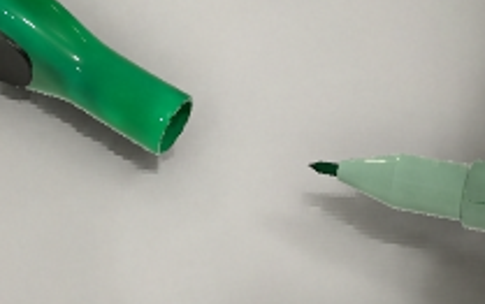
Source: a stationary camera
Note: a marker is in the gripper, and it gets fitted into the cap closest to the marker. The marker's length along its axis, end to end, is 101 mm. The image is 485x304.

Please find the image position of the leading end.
[306, 164]

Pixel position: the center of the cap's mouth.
[175, 126]

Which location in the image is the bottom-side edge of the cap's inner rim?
[160, 152]

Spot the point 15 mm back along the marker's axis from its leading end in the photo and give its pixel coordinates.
[404, 181]

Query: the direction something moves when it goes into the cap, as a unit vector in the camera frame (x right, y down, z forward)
[-0.83, -0.48, 0.30]

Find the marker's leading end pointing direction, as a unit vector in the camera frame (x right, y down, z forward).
[-0.95, -0.16, 0.29]

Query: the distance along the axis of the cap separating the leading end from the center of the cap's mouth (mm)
21

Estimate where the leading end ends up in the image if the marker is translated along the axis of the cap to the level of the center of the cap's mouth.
[189, 97]

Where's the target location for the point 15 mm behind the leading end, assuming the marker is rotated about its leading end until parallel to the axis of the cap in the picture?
[392, 214]

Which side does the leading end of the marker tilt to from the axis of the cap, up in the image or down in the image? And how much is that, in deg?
20° down

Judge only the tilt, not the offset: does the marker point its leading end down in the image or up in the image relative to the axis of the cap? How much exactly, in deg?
20° down

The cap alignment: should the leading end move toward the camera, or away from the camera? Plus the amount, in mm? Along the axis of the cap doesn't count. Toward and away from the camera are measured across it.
2 mm away

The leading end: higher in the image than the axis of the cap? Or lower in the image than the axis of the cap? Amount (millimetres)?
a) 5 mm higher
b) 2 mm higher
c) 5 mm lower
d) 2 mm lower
a

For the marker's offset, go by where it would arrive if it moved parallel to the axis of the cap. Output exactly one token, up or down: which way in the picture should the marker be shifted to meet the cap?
down
